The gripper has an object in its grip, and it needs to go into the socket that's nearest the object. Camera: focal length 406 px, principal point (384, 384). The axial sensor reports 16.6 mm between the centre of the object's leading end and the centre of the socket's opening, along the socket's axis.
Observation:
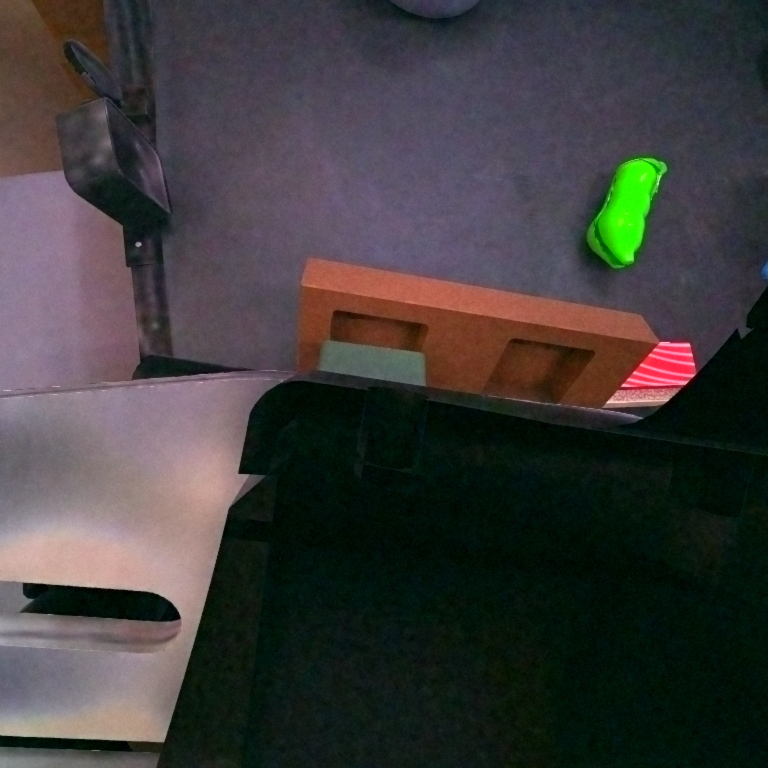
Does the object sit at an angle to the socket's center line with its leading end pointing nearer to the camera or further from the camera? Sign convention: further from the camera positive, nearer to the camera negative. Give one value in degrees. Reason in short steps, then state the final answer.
Leading end at (368, 378)
10 mm back along its center line: (366, 399)
If it were straight, that would be at (367, 397)
The difference has a component of 1.8 px further from the camera
At about 1.79 px/mm, that's 1.8 / 1.79 = 1.0 mm
Its back end leans asin(1.0 / 10) = 6° that way, so its leading end points nearer to the camera
=> -6

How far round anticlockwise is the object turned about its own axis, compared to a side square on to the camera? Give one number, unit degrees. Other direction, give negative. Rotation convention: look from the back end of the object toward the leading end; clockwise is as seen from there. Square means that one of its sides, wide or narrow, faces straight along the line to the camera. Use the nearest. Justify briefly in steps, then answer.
Across its leading end, its midline runs from (320, 372) to (415, 384)
Square to the camera, that would run from (320, 374) to (415, 381)
So it's rolled about 4° clockwise
=> -4

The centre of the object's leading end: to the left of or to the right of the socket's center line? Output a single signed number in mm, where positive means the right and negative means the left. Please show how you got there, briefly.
Leading end at (368, 378), socket at (373, 353)
Gap along the axis ≈ 16.6 mm
Pushed straight in, it lands at (369, 349)
Its miss has a component of 4.2 px to the left
Scale that way ≈ 2.39 px/mm
Offset = 4.2 / 2.39 = 1.8 mm
=> -1.8

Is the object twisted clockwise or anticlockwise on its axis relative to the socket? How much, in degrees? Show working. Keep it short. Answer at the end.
Across its leading end, its midline runs from (320, 372) to (415, 384)
Matched to the socket, that would run from (320, 371) to (414, 384)
So it's rolled about 2° anticlockwise
=> 2° anticlockwise

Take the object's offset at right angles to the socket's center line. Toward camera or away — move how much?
2.0 mm away from the camera.

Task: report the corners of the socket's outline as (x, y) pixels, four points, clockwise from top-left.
(332, 309), (430, 324), (407, 390), (324, 378)

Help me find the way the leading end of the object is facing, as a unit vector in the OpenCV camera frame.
[0.04, -0.79, 0.62]

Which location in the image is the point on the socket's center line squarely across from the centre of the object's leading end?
(372, 382)

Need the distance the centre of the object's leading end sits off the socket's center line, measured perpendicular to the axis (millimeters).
2.7
